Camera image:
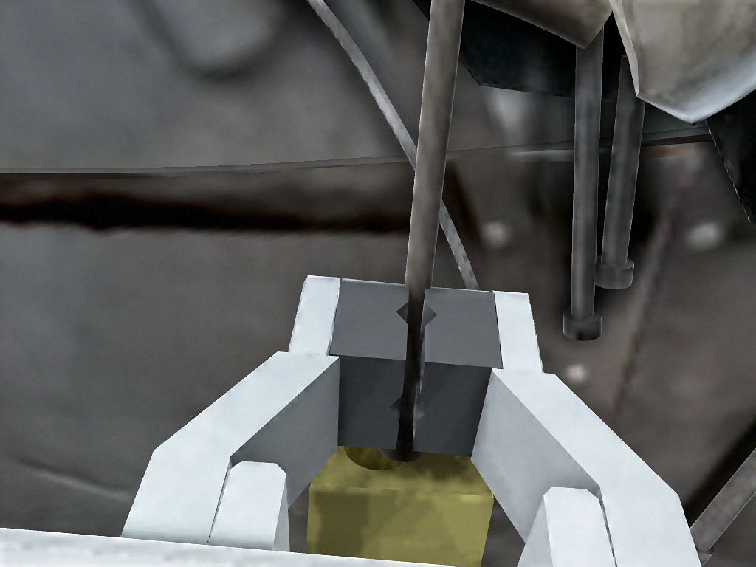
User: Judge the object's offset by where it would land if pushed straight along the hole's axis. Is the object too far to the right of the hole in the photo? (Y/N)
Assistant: Y
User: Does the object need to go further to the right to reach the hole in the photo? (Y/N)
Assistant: N
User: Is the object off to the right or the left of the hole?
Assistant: It's off to the right.
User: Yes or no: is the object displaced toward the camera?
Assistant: Yes
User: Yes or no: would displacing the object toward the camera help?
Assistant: No
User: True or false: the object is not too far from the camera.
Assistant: True
